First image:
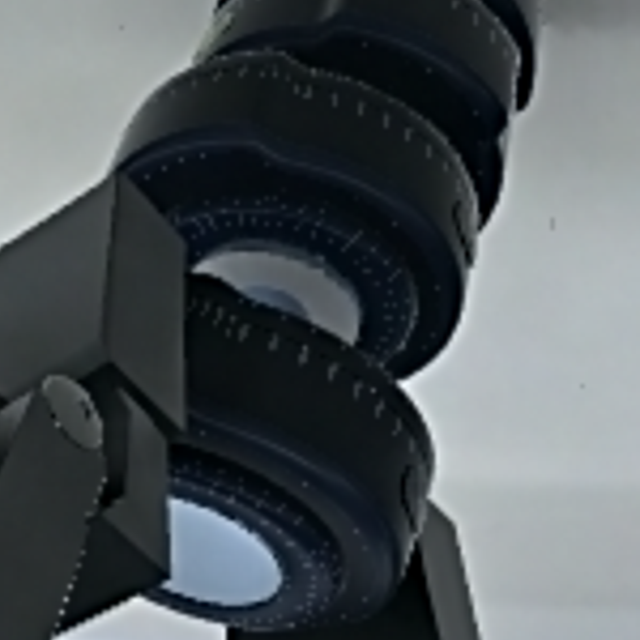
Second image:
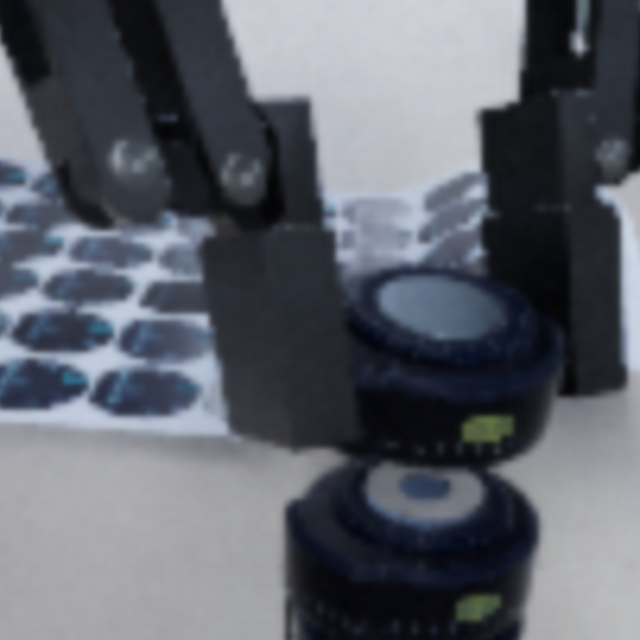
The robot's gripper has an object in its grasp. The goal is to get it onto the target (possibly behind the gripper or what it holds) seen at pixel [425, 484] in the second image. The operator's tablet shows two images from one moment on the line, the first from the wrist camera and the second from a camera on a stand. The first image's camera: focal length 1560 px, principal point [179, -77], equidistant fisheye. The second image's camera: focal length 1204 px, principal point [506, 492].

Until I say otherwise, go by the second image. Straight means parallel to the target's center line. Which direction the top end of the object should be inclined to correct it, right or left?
It should be inclined to the left.
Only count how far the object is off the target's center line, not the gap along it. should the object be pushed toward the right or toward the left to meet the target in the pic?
toward the right
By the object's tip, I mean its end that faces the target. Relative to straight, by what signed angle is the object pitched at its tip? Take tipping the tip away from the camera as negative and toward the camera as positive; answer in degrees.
-5°
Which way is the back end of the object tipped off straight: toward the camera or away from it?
The back end is tipped toward the camera.
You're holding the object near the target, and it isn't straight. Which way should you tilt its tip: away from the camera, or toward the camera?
toward
